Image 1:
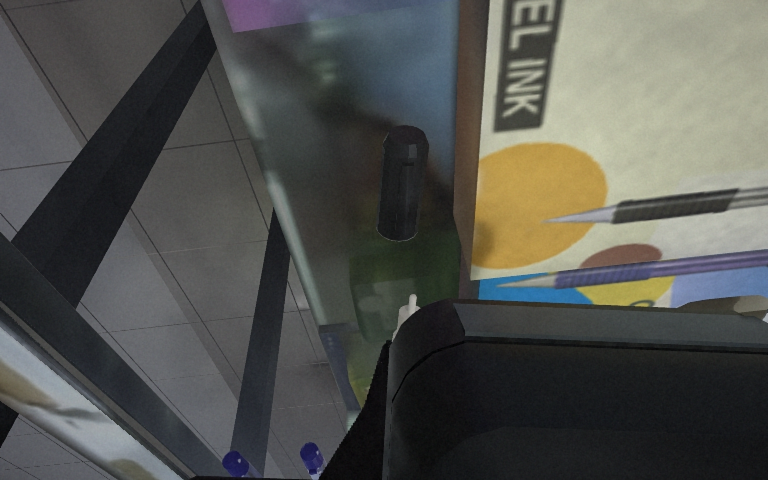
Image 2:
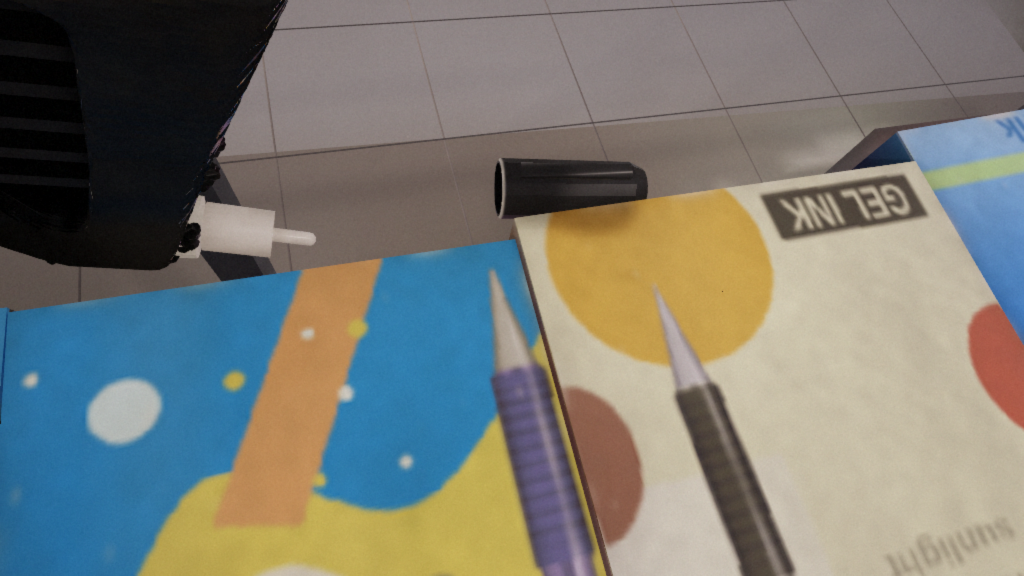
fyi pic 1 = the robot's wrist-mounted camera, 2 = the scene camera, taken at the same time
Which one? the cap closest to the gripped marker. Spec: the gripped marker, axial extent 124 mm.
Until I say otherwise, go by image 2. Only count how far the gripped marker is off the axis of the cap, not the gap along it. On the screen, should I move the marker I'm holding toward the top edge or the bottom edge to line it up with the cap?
top
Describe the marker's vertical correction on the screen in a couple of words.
Move it up
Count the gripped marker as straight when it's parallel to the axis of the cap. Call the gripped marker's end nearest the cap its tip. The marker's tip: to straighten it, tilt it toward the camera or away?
Toward, by 12°.
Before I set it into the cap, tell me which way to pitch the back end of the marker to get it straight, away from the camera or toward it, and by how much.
Away from the camera by 12°
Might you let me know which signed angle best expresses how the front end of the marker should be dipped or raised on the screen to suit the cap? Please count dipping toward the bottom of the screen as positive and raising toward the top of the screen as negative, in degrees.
-8°
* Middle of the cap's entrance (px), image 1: (397, 227)
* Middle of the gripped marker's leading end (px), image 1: (413, 294)
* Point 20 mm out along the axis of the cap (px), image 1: (391, 281)
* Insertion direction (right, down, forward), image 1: [0.06, -0.72, -0.69]
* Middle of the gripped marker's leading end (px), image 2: (316, 239)
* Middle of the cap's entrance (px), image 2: (498, 188)
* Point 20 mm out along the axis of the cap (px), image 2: (378, 187)
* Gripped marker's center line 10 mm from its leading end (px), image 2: (248, 231)
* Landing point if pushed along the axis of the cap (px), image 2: (498, 238)
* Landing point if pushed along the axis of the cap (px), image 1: (426, 217)
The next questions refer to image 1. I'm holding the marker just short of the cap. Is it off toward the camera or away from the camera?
It's off away from the camera.
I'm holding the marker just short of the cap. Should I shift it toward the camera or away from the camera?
I should shift it toward the camera.
